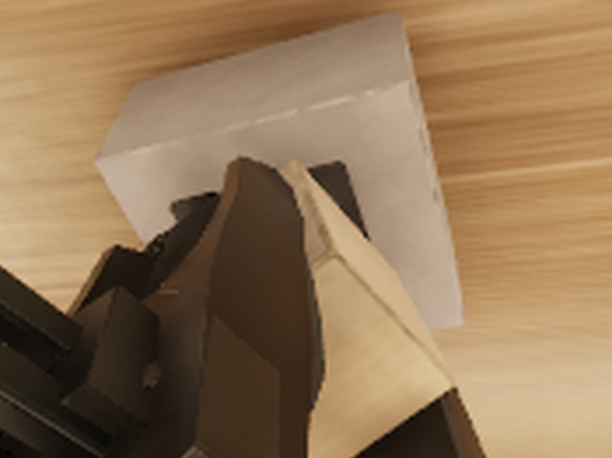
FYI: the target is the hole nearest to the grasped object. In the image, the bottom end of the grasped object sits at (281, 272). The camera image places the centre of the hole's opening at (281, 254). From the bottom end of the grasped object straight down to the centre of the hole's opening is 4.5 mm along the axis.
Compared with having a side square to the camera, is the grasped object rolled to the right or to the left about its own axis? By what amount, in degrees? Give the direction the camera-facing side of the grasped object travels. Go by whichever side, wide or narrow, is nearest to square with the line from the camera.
left, 26°

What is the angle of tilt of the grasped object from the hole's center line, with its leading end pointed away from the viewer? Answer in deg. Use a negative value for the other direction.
+12

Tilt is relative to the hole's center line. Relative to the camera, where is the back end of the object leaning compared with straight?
Toward the camera

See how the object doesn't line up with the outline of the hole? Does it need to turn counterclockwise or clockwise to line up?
clockwise

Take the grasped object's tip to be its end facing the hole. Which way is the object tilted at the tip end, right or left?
Left

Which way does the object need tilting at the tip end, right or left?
Right

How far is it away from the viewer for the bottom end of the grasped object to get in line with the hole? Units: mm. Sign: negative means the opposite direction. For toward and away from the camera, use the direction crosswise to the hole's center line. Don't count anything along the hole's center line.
-0.3
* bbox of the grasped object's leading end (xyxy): [154, 157, 399, 370]
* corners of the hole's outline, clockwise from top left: (162, 201), (343, 159), (389, 301), (232, 330)
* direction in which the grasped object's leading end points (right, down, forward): [-0.19, -0.48, 0.86]
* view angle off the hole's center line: 41°
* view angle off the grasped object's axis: 33°
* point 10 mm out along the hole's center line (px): (276, 293)
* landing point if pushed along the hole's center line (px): (283, 255)
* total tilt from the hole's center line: 17°
